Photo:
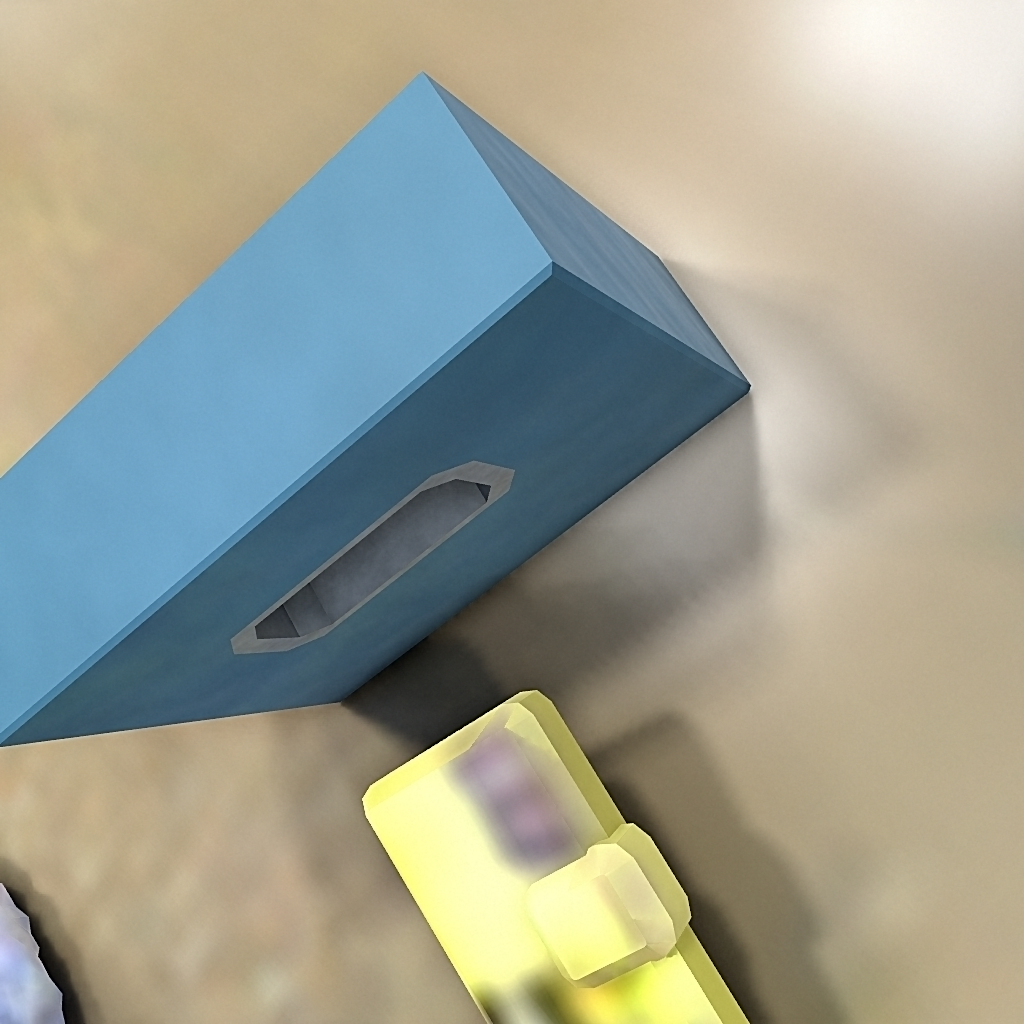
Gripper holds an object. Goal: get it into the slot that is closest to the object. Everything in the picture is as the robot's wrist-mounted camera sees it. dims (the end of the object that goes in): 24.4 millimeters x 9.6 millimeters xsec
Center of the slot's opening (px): (373, 563)
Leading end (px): (444, 739)
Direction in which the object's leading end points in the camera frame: [-0.53, -0.84, 0.12]
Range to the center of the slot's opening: 12.8 cm
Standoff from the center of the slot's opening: 17.9 mm
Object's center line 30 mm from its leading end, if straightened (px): (587, 994)
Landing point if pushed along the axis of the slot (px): (368, 602)
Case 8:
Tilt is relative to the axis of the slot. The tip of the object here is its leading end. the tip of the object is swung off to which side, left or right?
left
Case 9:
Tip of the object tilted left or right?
Left
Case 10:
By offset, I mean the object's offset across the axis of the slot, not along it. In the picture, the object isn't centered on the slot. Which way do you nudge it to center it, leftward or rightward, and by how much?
Rightward, 2.5 mm
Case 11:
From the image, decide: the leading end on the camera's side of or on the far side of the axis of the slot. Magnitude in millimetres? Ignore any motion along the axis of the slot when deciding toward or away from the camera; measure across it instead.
Far side, 11.4 mm
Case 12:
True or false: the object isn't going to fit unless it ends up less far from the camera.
True
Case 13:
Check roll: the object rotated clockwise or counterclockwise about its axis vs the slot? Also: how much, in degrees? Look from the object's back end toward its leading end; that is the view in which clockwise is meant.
Counterclockwise, 3 degrees
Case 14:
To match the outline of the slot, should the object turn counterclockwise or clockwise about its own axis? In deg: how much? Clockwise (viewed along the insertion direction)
Clockwise, 3 degrees
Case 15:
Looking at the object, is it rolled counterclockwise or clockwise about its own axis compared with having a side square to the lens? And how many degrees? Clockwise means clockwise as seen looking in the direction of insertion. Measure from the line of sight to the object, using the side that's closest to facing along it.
Counterclockwise, 31 degrees
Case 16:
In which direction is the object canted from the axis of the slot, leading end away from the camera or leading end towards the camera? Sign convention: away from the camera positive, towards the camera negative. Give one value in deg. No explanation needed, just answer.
-11
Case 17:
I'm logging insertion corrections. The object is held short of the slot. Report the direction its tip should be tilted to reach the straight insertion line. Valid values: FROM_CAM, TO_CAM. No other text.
FROM_CAM
